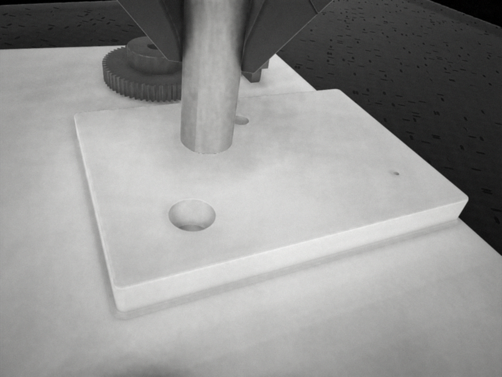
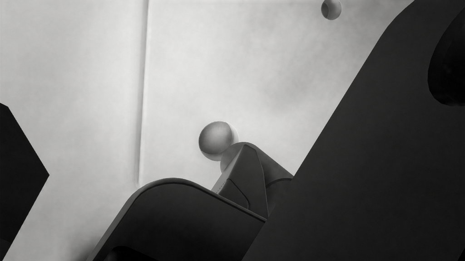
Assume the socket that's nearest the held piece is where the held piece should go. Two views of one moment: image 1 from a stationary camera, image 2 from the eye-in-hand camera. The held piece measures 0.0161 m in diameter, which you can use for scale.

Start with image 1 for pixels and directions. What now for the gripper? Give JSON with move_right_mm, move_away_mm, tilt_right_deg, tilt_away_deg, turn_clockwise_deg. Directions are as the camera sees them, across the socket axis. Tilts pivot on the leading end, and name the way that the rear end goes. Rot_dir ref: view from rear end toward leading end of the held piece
{"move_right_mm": -3.2, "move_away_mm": 1.2, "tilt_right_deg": 0, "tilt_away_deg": 1, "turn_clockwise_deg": 0}
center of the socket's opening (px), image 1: [192, 214]
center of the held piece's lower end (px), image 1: [206, 139]
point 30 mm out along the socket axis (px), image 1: [195, 145]
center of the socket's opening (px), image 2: [218, 141]
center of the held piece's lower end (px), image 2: [242, 163]
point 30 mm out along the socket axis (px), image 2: [234, 155]
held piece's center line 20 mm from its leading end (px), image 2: [256, 178]
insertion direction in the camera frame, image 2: [-0.21, -0.15, 0.97]
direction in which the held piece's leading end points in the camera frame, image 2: [-0.21, -0.17, 0.96]
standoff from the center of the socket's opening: 33 mm
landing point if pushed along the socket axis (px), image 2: [224, 146]
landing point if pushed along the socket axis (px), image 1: [201, 216]
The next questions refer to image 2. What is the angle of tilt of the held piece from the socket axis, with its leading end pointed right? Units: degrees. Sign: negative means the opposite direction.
0
